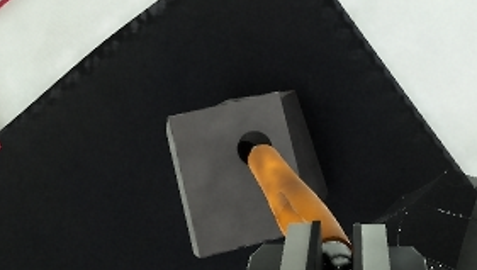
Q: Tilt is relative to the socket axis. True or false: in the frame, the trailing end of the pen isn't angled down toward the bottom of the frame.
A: False
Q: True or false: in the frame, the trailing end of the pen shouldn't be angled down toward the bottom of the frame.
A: True
